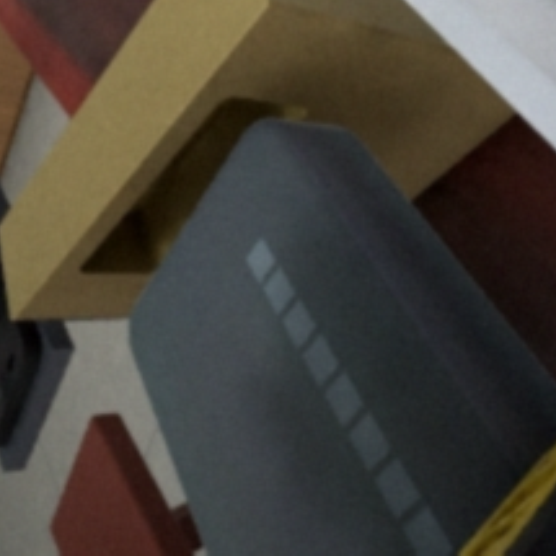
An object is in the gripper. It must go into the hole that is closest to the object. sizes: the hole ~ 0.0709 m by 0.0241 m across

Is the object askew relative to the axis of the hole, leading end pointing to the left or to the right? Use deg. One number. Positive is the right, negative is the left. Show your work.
Leading end at [222, 222]
50 mm back along its center line: [342, 440]
If it were straight, that would be at [310, 464]
The difference has a component of 36.7 px to the right
At about 5.61 px/mm, that's 36.7 / 5.61 = 6.5 mm
Its back end leans asin(6.5 / 50) = 7° that way, so its leading end points to the left
Answer: -7

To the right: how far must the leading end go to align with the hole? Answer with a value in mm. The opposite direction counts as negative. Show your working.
Leading end at [222, 222], hole at [185, 197]
Gap along the axis ≈ 10.8 mm
Pushed straight in, it lands at [208, 182]
Its miss has a component of 26.6 px to the right
Scale that way ≈ 4.28 px/mm
Offset = 26.6 / 4.28 = 6.2 mm
Answer: -6.2

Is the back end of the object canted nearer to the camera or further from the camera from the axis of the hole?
nearer

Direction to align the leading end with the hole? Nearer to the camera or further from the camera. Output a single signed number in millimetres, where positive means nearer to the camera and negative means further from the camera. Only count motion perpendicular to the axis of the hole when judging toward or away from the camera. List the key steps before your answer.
Leading end at [222, 222], hole at [185, 197]
Gap along the axis ≈ 10.8 mm
Pushed straight in, it lands at [208, 182]
Its miss has a component of 6.4 px nearer to the camera
Scale that way ≈ 2.09 px/mm
Offset = 6.4 / 2.09 = 3.1 mm
Answer: -3.1

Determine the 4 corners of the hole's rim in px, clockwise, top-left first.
[225, 95], [312, 109], [154, 273], [75, 273]

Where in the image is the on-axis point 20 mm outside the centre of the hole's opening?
[211, 275]

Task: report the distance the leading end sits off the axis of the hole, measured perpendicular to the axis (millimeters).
6.9 mm
